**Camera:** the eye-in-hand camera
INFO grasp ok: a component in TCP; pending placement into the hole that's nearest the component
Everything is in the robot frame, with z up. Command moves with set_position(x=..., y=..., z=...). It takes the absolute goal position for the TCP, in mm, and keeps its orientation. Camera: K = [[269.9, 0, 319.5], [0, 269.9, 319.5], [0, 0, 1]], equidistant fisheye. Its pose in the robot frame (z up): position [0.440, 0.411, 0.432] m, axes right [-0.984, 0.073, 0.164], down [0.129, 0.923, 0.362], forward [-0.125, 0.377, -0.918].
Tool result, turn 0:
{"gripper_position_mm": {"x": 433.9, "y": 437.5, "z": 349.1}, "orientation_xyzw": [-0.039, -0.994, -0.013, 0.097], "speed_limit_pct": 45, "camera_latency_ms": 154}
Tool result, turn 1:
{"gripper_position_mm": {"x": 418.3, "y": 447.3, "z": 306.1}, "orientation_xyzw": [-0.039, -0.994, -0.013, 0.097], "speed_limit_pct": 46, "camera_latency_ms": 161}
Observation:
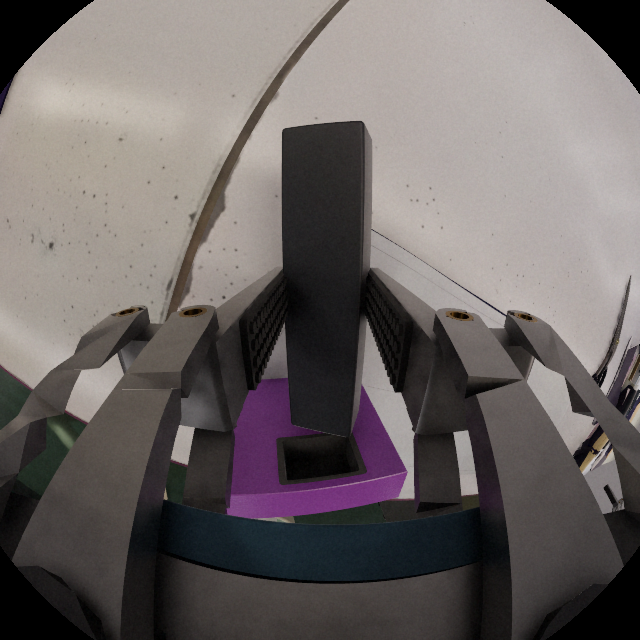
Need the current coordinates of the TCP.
{"x": 418.3, "y": 447.3, "z": 306.1}
